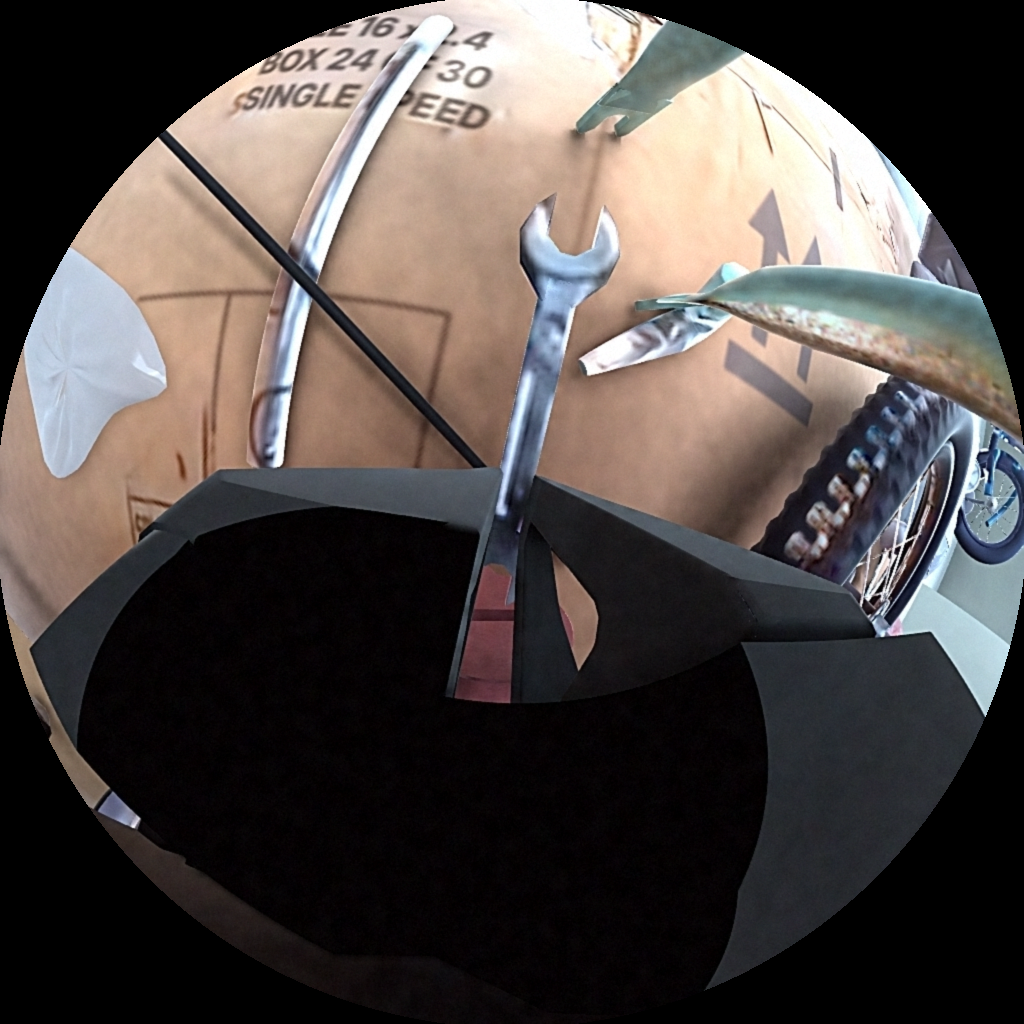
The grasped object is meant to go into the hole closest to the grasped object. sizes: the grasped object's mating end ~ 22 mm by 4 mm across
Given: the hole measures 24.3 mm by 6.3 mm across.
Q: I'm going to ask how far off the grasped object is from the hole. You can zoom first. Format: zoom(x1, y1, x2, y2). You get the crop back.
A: zoom(210, 340, 630, 760)
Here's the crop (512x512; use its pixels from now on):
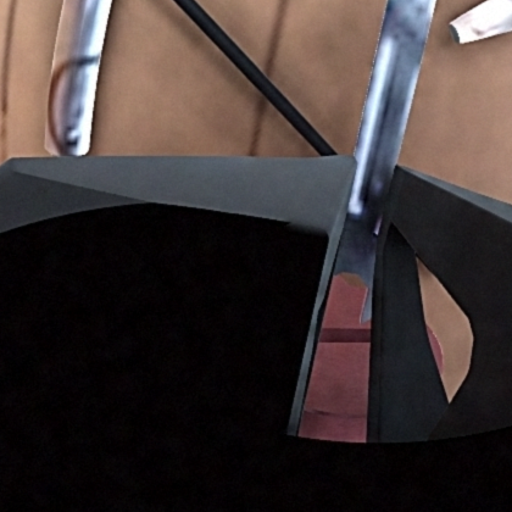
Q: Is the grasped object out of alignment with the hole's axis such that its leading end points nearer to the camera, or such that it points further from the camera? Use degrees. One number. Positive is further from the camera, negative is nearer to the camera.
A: 6
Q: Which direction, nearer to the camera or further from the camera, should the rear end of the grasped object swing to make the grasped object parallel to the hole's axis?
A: Further
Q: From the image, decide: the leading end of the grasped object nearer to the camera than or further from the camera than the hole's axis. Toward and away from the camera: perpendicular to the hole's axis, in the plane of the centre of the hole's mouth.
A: Nearer
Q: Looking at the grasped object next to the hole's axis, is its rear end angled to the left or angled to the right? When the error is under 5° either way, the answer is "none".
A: none
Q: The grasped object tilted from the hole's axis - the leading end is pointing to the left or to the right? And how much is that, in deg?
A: Left, 1°
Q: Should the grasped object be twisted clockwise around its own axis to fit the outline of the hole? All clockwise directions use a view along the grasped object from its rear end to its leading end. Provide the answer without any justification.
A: No
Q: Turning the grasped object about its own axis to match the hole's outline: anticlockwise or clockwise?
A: Anticlockwise
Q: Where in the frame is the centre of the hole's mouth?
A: (337, 335)
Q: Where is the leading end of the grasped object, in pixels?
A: (339, 318)
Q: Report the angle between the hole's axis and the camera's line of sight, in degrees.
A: 54°
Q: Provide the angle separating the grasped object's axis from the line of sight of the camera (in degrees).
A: 51°
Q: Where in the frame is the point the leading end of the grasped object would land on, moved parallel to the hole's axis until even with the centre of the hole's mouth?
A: (334, 342)
